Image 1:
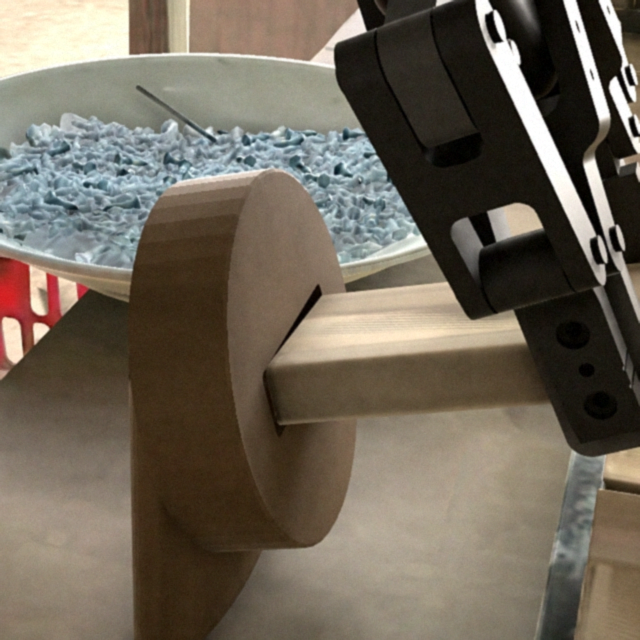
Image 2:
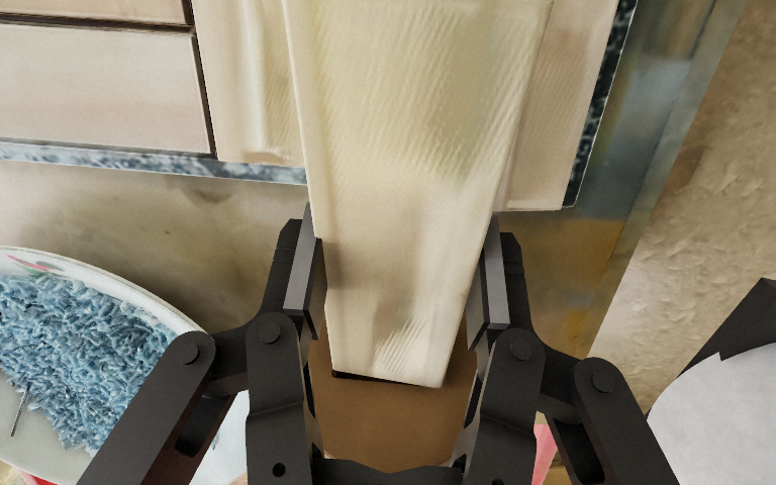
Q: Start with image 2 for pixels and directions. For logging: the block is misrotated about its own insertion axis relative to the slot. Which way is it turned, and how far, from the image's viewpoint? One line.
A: clockwise 5 degrees
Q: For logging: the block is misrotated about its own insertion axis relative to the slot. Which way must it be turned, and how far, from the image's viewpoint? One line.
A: counterclockwise 5 degrees
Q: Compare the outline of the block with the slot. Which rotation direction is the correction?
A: Counterclockwise
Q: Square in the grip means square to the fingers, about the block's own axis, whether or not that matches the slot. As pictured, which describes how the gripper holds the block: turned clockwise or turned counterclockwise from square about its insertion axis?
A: It's held turned clockwise from square.
